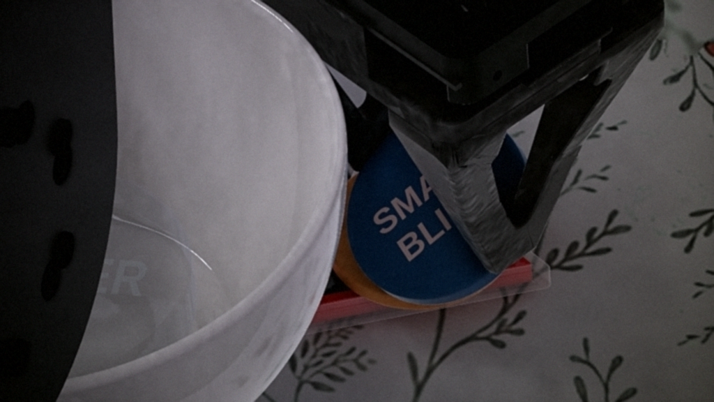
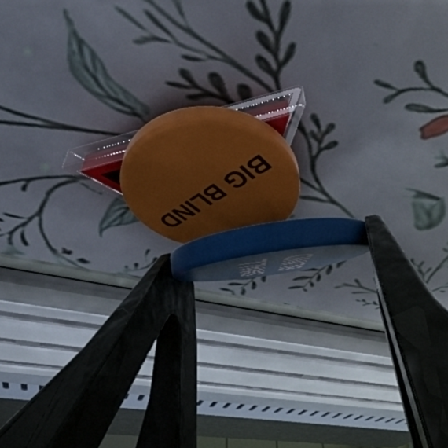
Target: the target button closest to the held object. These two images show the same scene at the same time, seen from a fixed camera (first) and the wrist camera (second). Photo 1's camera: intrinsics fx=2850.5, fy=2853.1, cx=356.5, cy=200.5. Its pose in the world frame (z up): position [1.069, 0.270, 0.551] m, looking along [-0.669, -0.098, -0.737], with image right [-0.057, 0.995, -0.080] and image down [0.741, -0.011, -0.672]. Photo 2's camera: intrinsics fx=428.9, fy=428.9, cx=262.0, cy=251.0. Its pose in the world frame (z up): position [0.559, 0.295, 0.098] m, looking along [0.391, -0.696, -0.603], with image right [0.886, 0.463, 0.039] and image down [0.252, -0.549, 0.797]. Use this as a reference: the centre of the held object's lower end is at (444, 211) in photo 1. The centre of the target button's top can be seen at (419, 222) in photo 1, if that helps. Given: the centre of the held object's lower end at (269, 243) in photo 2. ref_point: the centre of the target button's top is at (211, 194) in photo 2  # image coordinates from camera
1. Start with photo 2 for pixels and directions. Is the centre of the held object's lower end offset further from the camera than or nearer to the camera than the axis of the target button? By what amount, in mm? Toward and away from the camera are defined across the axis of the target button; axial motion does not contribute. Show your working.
Photo 2: leading end at (269, 243), target button at (211, 194)
Photo 1: leading end at (444, 211), target button at (419, 222)
Let g be the gap along the axis, d the offset away from photo 2's camera, and s the offset to the right in photo 2
s ≈ 15.1 mm
In photo 2 it looks 11.0 mm out along the axis: 0.71 g + 0.7 d - 0.06 s = 11.0
In photo 1 it looks 6.4 mm across the axis (right is positive): -0.95 d + 0.32 s = 6.4
Solving: g = 18.4 mm, d = -1.7 mm
Final answer: 1.7 mm nearer
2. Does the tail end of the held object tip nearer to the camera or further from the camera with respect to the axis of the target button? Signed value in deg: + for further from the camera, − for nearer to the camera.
+28
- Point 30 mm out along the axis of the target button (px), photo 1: (412, 140)
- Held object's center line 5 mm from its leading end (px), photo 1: (436, 204)
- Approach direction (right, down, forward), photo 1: [0.08, 0.67, 0.74]
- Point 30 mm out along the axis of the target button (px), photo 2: (207, 286)
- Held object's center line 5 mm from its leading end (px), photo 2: (272, 262)
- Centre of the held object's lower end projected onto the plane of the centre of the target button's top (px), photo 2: (266, 190)
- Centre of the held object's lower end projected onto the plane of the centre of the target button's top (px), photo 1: (448, 260)
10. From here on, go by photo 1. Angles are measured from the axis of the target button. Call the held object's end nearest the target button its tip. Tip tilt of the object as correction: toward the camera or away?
As correction, the tip should be tilted 17° toward the camera.
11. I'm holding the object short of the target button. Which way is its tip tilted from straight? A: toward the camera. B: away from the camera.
B
